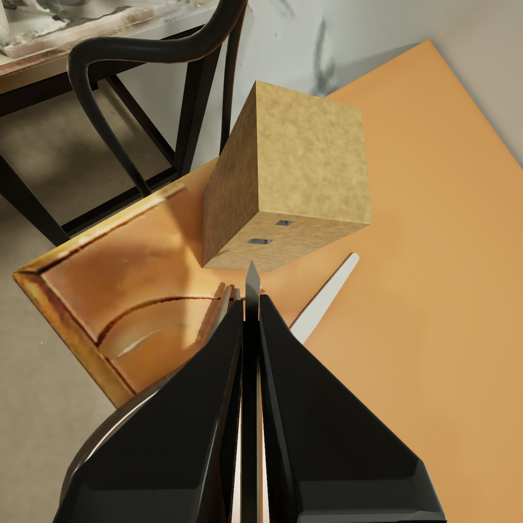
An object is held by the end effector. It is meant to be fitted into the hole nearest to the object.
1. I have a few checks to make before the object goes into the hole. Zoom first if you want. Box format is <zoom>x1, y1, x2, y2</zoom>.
<zoom>180, 210, 310, 340</zoom>
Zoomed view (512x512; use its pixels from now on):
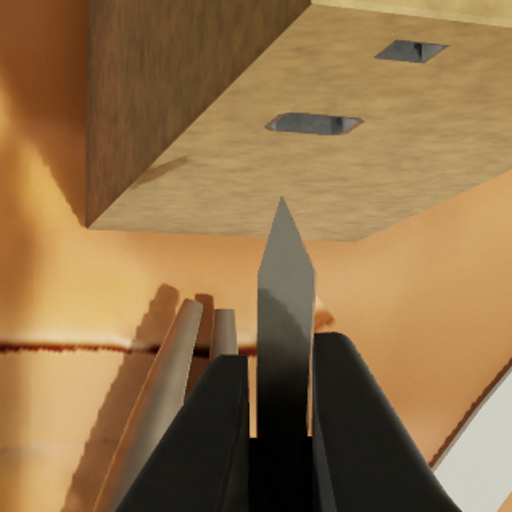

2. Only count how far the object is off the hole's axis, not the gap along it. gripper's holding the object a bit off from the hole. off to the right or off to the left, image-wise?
to the left

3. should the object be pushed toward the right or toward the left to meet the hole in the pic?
toward the right

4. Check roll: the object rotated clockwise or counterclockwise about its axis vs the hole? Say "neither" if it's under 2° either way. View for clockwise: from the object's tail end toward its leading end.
counterclockwise

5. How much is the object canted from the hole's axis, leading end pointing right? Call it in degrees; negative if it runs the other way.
1

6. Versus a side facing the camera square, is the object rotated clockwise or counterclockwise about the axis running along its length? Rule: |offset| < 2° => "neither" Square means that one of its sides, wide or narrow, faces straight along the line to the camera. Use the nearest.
counterclockwise

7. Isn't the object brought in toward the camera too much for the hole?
Yes

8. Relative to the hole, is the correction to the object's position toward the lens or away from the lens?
Away from the lens

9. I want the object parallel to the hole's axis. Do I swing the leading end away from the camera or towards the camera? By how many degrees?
0°

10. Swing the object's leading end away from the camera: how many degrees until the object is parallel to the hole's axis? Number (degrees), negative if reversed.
0
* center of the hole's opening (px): (314, 124)
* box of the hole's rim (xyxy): [267, 113, 361, 134]
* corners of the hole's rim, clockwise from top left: (267, 129), (287, 113), (361, 119), (339, 134)
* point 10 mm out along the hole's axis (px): (316, 218)
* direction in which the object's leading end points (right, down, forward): [0.00, -0.97, 0.22]
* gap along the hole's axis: 8.1 mm
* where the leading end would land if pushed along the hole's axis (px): (281, 119)
